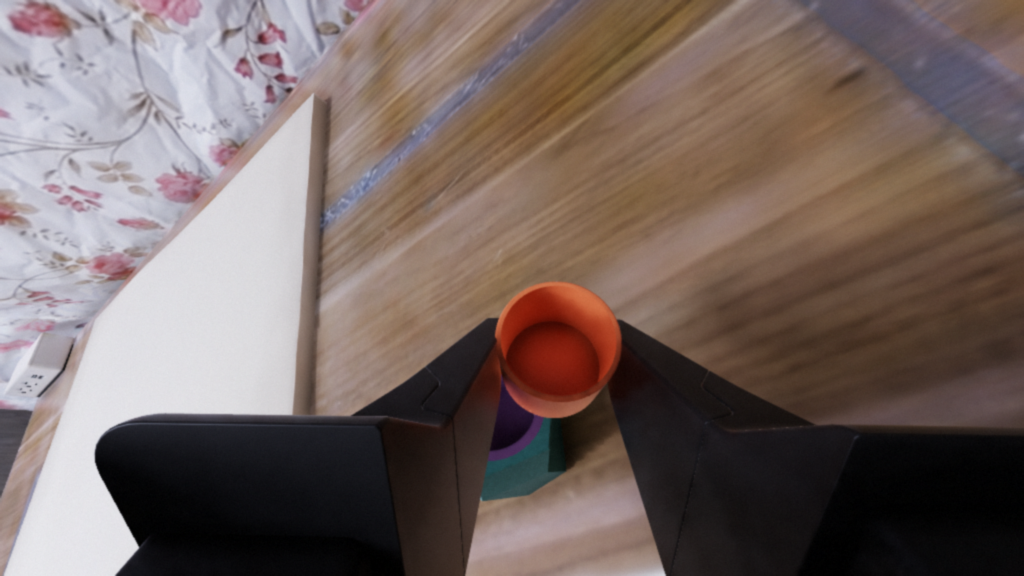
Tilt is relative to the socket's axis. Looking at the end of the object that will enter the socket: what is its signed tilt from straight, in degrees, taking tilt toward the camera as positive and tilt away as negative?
-17°
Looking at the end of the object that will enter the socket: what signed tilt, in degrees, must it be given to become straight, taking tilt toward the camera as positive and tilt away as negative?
17°
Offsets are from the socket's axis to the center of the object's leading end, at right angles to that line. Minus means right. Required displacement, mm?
19.9 mm
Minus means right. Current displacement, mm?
-19.9 mm
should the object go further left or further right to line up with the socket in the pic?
further left
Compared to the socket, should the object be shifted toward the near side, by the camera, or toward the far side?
Toward the far side, 6.6 mm.
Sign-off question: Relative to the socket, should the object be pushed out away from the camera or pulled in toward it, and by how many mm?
Out away from the camera, 6.6 mm
